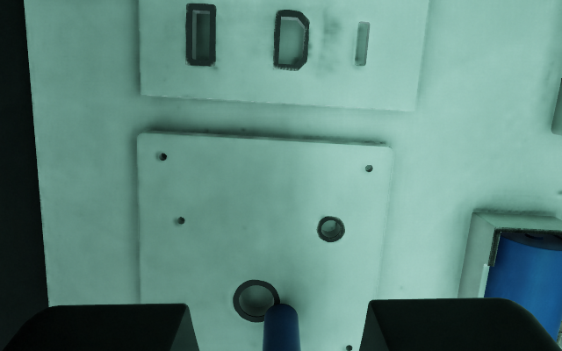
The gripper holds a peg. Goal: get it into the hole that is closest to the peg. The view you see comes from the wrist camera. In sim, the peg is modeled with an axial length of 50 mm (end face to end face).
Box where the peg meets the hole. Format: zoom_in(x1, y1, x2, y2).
zoom_in(200, 201, 350, 351)
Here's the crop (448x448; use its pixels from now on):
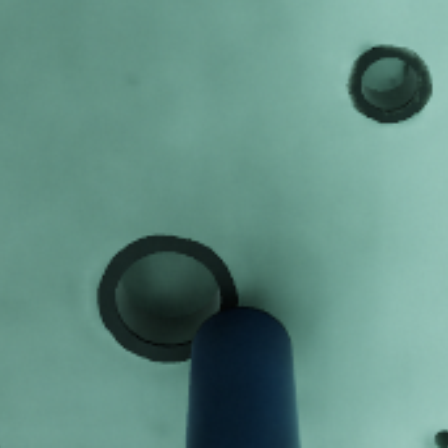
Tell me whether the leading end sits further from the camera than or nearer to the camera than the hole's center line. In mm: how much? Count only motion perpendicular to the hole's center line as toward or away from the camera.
Further, 6.6 mm
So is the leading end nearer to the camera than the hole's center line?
No
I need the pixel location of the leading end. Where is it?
(241, 350)
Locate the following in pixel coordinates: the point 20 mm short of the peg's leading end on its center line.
(242, 429)
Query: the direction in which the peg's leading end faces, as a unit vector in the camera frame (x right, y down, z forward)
[-0.01, -0.20, 0.98]
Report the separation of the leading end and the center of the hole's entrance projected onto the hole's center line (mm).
2.9 mm
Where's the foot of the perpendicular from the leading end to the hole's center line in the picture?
(166, 310)
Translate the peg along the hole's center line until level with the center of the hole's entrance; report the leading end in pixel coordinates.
(241, 340)
